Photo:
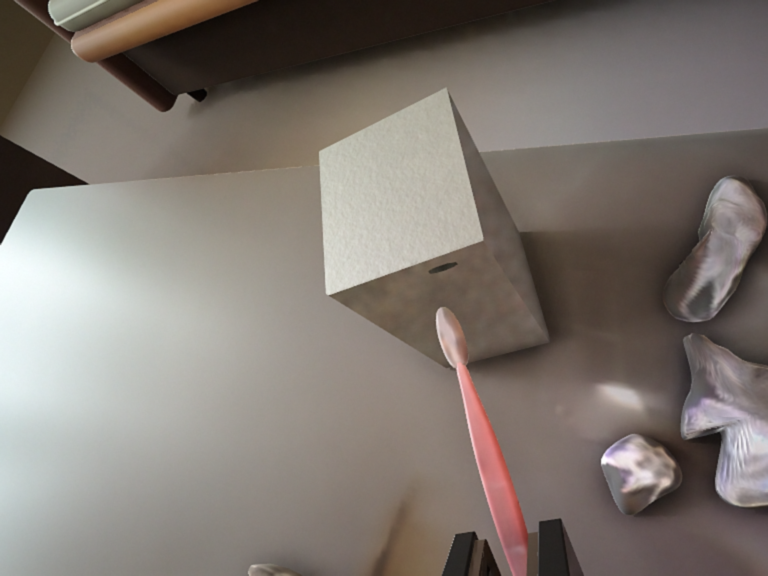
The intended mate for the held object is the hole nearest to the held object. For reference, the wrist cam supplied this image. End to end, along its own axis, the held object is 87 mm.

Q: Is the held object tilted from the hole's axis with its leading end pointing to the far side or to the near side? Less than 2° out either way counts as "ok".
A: ok
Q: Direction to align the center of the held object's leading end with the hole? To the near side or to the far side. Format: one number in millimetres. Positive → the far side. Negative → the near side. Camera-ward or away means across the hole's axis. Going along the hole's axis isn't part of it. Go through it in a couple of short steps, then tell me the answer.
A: Leading end at (441, 308), hole at (442, 268)
Gap along the axis ≈ 7.4 mm
Pushed straight in, it lands at (437, 283)
Its miss has a component of 14.7 px to the far side
Scale that way ≈ 1.79 px/mm
Offset = 14.7 / 1.79 = 8.2 mm
Answer: -8.2
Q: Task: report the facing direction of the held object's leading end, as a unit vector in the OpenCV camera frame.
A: [-0.22, -0.85, 0.49]
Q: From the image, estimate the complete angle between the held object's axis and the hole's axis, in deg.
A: 7°
